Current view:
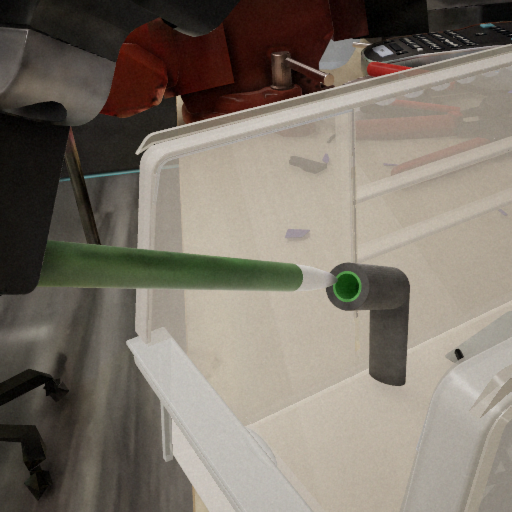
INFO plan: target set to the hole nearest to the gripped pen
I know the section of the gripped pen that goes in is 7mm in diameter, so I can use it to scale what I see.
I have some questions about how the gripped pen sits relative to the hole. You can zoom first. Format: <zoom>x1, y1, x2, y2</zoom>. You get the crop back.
<zoom>280, 230, 380, 330</zoom>
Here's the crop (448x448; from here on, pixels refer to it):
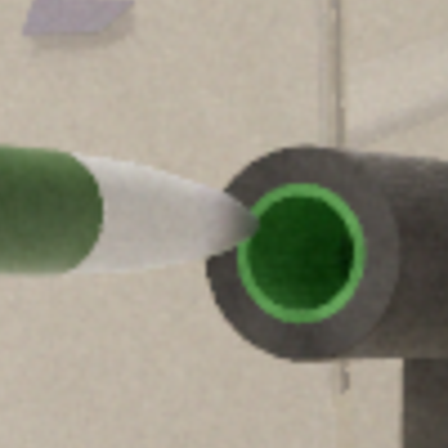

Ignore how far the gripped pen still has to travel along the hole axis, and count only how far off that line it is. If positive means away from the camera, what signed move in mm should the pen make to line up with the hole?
-2.9 mm

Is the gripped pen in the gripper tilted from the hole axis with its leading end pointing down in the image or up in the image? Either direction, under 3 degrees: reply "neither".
neither

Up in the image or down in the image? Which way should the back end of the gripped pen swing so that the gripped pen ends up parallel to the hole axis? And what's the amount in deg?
0 degrees

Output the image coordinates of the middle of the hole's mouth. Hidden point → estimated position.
[300, 253]

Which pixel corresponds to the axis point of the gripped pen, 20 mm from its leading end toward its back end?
[130, 217]

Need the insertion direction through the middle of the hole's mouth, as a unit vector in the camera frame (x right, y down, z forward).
[0.54, 0.05, 0.84]

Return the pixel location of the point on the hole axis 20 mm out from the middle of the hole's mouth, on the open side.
[181, 249]

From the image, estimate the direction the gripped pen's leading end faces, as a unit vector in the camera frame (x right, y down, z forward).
[0.54, 0.06, 0.84]

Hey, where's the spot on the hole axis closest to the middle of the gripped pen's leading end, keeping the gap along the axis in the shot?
[285, 252]

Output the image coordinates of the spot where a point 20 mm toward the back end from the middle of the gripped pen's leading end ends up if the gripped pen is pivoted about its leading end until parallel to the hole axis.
[129, 218]

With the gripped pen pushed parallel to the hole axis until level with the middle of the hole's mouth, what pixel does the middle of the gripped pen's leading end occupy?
[267, 225]
